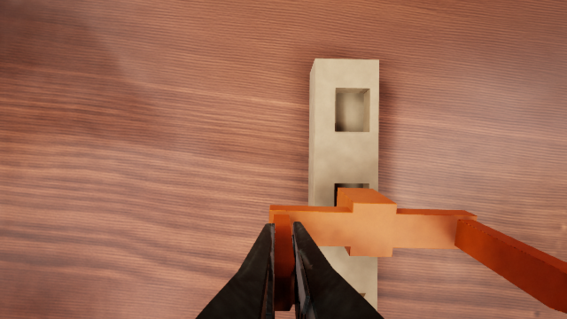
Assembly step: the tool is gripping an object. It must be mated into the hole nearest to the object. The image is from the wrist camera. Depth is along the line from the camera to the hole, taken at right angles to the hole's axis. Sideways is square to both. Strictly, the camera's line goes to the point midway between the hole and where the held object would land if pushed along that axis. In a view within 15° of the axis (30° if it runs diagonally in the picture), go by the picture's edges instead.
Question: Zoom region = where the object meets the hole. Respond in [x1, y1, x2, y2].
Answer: [270, 129, 460, 319]
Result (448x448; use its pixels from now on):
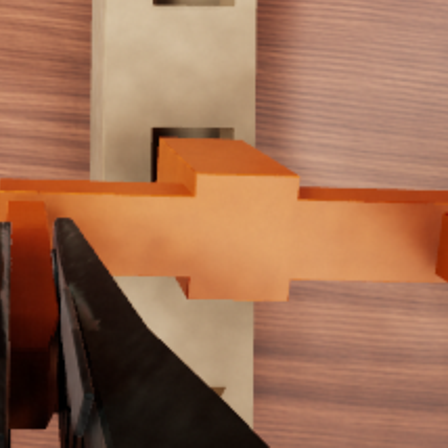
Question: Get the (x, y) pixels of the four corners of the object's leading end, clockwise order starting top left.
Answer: [159, 137], [242, 139], [233, 240], [152, 238]
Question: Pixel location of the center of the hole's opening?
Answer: [192, 179]
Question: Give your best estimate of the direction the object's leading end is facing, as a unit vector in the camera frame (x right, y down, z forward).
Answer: [-0.02, -0.12, 0.99]
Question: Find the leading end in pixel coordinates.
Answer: [196, 189]
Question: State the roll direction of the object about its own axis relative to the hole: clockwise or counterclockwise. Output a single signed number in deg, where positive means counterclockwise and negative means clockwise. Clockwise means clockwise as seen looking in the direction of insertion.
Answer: -1
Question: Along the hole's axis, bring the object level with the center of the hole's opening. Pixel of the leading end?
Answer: [188, 184]
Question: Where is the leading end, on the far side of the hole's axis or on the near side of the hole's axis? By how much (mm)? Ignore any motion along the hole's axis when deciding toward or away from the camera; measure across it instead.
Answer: 0 mm
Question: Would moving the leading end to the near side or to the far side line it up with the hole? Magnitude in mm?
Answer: 0 mm
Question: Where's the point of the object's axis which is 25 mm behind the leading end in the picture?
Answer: [233, 228]
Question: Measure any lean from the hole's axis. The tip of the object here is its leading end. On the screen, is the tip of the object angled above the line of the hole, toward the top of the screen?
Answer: Yes
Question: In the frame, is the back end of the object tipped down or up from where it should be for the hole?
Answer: down
